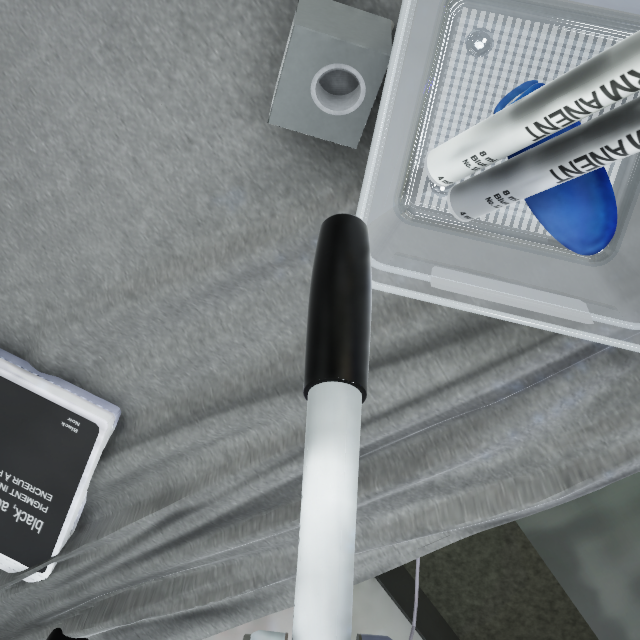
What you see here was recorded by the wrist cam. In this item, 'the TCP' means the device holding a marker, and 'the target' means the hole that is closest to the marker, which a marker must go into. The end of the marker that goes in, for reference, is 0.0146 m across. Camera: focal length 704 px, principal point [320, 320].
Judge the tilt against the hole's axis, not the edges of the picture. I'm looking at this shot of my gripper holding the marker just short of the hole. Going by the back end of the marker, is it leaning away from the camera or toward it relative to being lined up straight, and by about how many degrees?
Away from the camera, 8°
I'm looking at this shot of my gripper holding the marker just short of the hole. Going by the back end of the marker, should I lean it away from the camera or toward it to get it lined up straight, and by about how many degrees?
Toward the camera, 8°
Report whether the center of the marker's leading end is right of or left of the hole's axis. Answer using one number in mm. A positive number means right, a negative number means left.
5
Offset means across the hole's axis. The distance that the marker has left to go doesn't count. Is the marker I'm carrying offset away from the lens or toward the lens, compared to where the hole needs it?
It's offset toward the lens.
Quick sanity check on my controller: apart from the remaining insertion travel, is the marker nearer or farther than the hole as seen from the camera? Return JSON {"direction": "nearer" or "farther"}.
{"direction": "nearer"}
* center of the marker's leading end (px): [344, 228]
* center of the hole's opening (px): [338, 90]
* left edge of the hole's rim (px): [315, 88]
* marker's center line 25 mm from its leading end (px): [340, 301]
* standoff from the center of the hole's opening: 80 mm
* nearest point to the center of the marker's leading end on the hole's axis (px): [326, 230]
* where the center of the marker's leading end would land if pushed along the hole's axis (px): [352, 88]
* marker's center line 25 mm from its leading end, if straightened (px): [340, 291]
